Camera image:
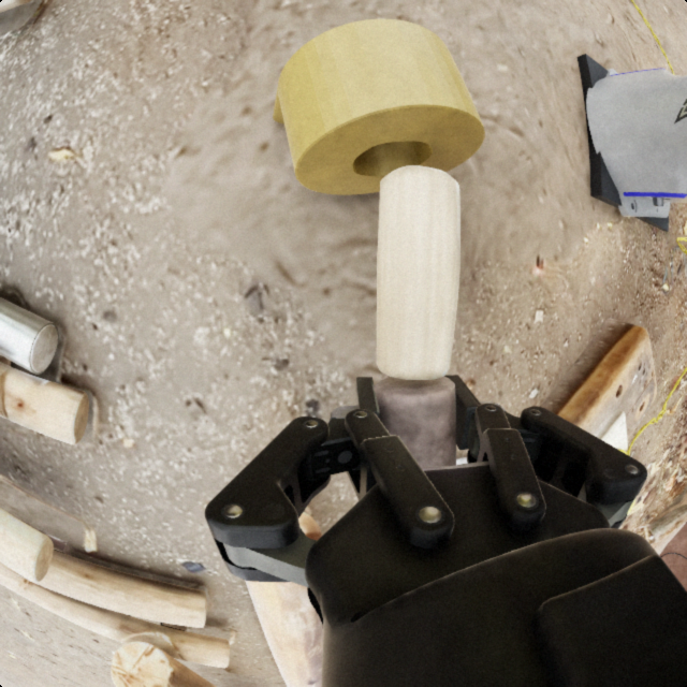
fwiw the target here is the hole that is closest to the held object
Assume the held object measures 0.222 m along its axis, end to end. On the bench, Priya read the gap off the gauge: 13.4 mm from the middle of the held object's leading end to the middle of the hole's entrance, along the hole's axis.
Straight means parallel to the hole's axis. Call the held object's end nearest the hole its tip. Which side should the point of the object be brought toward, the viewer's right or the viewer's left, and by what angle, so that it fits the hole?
The viewer's left, 12°
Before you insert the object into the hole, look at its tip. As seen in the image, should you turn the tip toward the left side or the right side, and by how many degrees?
The left side, 12 degrees
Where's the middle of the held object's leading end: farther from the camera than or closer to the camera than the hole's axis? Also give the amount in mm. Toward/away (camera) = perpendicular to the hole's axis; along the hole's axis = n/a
closer, 3.2 mm
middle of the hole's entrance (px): x=392, y=159
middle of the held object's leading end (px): x=416, y=176
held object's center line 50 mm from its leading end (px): x=420, y=281
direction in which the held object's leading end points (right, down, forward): [0.00, -0.99, -0.11]
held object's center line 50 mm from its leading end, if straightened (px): x=443, y=278
